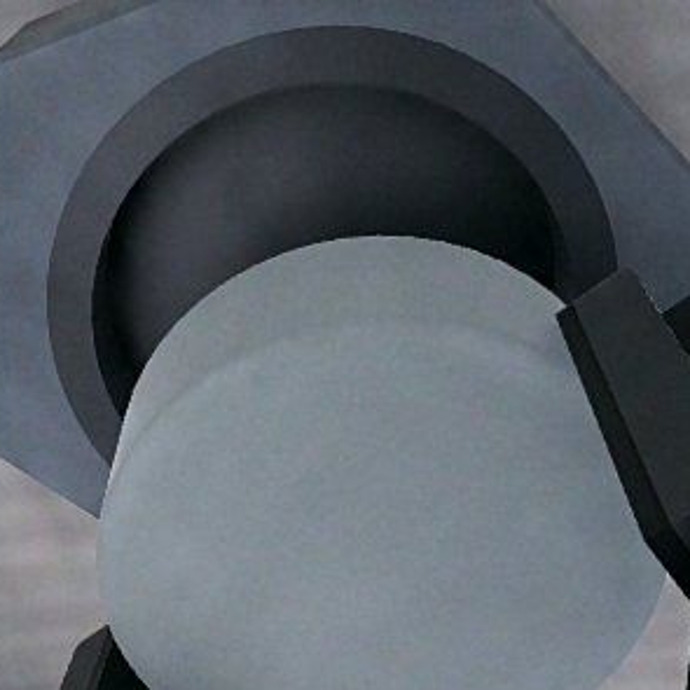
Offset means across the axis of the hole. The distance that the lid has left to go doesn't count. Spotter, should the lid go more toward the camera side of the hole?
Yes

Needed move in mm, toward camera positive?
7 mm

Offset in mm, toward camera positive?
-7 mm

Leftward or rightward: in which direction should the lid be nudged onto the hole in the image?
Leftward

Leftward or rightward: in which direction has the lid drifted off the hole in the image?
Rightward
